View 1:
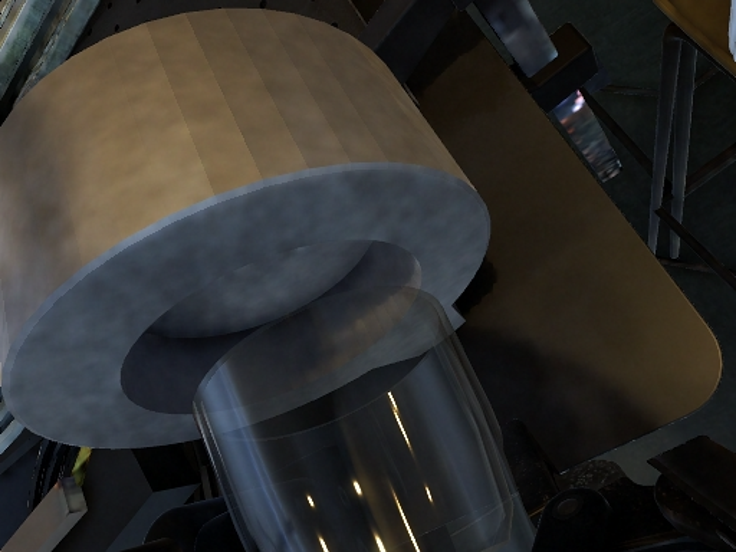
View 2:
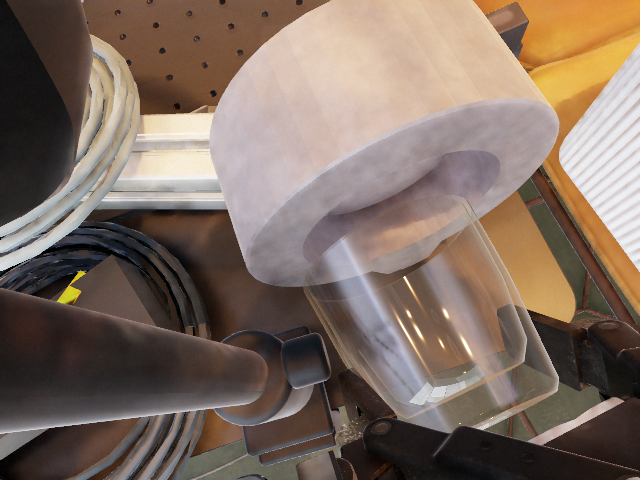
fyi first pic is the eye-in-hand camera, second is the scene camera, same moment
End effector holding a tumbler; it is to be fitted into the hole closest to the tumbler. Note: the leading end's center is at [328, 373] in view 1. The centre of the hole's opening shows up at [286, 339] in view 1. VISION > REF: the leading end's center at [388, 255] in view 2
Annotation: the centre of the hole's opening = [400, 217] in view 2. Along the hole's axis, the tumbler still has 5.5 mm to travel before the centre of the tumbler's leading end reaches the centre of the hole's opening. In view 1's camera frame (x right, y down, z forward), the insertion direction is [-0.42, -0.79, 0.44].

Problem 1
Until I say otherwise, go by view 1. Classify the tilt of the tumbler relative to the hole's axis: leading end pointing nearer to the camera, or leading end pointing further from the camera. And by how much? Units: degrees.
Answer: 7° further

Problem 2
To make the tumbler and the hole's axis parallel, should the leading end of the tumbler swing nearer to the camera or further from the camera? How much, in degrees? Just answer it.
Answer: 7° nearer

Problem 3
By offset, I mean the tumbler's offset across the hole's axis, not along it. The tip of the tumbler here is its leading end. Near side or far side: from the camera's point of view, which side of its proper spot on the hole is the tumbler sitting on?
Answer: Far side

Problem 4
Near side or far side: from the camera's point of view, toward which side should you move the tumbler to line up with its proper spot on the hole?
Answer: Near side

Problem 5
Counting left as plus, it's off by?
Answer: -6.8 mm

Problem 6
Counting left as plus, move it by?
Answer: 6.8 mm

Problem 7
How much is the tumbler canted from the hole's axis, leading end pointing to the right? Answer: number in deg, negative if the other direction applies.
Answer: 1
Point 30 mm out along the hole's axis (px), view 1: [331, 448]
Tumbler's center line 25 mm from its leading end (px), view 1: [362, 451]
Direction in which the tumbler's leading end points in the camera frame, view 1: [-0.40, -0.74, 0.54]
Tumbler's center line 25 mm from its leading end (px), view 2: [417, 307]
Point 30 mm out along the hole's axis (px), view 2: [436, 290]
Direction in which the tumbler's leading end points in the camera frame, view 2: [-0.39, -0.80, 0.45]
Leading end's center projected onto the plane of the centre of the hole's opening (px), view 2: [382, 244]
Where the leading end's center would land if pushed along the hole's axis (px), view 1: [321, 356]
